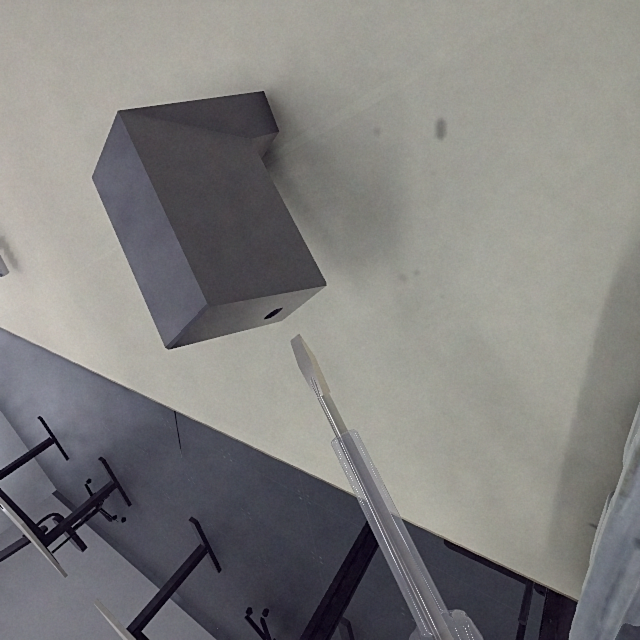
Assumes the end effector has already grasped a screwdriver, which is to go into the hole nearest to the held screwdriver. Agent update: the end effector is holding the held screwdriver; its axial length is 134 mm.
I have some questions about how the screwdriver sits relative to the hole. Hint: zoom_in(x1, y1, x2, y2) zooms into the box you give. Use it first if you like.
zoom_in(220, 270, 410, 460)
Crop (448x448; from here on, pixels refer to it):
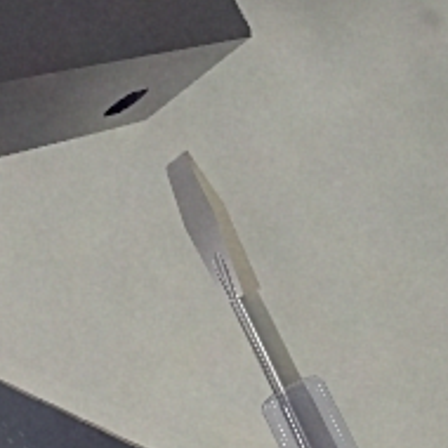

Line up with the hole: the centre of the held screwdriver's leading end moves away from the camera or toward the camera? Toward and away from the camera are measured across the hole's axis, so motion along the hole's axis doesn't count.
toward

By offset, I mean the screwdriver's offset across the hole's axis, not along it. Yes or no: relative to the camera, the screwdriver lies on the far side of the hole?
Yes

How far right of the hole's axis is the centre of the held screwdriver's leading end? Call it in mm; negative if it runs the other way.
1.9

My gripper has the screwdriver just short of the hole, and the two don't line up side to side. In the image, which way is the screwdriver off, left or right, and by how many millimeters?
Right, 1.9 mm

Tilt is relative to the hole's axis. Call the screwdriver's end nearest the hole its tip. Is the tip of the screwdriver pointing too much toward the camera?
No

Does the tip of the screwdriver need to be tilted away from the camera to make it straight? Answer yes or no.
no

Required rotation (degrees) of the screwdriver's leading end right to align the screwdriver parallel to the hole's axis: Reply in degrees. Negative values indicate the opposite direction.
0
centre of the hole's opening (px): [125, 103]
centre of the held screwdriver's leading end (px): [176, 159]
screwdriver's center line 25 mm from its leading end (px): [301, 413]
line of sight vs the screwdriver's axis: 76°
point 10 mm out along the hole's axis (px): [173, 200]
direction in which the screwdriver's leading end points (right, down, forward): [-0.44, -0.86, 0.26]
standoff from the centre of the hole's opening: 6.5 mm
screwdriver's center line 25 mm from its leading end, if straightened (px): [301, 410]
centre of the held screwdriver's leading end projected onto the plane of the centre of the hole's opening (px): [145, 97]
